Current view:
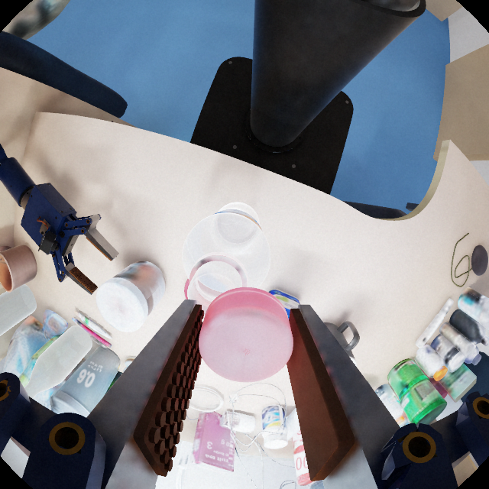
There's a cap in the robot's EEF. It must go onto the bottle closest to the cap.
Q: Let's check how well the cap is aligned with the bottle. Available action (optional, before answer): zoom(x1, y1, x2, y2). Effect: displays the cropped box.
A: zoom(140, 210, 360, 430)
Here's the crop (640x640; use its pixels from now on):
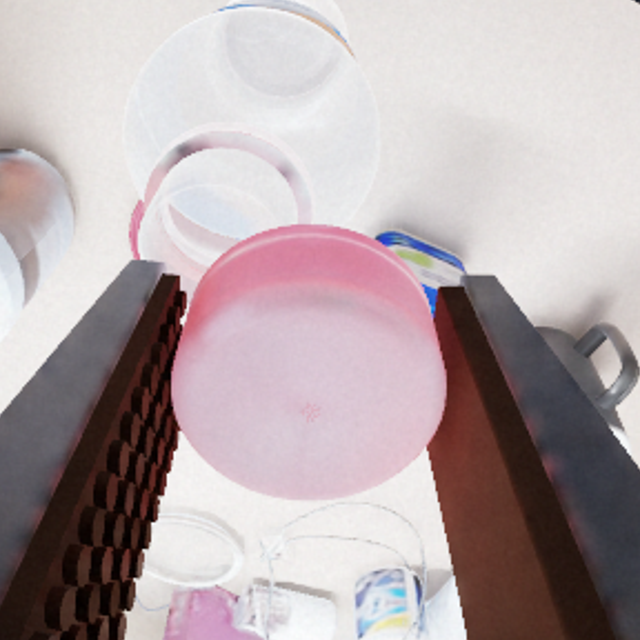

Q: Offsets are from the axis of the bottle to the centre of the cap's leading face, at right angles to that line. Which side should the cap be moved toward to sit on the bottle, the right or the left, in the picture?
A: left

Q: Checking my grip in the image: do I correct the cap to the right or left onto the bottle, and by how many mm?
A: Left, 15.4 mm

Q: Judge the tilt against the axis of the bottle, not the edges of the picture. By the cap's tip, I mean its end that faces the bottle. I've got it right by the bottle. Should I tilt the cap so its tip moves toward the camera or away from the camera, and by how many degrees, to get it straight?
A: Tip toward the camera, 4°

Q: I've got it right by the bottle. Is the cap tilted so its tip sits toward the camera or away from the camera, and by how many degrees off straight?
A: Tip away from the camera, 4°

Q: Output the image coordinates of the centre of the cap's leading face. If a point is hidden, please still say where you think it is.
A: (309, 335)

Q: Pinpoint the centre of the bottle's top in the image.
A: (215, 251)

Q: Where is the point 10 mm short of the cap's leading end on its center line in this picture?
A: (308, 377)

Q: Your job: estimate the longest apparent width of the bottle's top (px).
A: 159 px

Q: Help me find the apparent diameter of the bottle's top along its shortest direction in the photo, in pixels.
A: 138 px

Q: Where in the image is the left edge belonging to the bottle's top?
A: (137, 236)

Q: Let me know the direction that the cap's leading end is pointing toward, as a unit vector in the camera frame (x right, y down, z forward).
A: [0.01, -0.16, 0.99]

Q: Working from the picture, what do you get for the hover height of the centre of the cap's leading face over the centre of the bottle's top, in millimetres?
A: 23.8 mm

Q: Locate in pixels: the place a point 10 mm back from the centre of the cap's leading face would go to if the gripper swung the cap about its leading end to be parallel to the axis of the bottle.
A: (308, 382)

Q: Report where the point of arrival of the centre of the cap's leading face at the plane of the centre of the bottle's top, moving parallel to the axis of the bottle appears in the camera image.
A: (310, 253)

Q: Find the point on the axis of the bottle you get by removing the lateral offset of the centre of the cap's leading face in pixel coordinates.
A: (189, 331)
